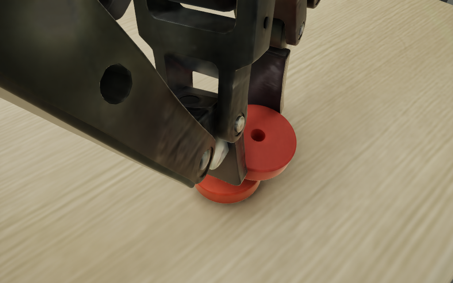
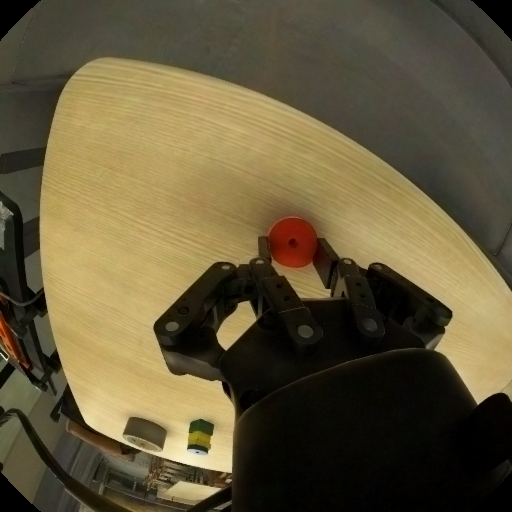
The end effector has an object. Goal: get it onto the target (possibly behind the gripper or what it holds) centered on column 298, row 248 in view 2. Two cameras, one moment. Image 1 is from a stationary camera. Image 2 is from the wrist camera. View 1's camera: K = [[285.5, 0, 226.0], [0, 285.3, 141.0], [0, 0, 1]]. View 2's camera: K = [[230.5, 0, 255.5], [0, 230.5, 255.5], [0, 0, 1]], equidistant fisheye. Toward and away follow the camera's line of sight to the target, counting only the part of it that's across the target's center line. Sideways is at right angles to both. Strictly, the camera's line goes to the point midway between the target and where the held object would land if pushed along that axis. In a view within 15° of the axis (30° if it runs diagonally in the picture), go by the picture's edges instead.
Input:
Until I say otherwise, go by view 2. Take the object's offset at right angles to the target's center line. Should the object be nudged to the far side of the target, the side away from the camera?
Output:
Yes
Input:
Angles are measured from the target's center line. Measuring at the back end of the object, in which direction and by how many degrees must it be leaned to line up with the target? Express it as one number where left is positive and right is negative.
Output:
+6°
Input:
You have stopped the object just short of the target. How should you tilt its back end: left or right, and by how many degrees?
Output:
Left, 6°
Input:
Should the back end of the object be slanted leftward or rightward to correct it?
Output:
It should be slanted leftward.
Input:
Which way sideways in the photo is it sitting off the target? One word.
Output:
left
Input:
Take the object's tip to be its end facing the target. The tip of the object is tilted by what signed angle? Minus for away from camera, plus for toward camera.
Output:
-8°
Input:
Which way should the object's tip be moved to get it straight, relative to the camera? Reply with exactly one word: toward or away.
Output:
toward
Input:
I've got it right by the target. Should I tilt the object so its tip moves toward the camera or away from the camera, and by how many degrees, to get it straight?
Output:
Tip toward the camera, 8°
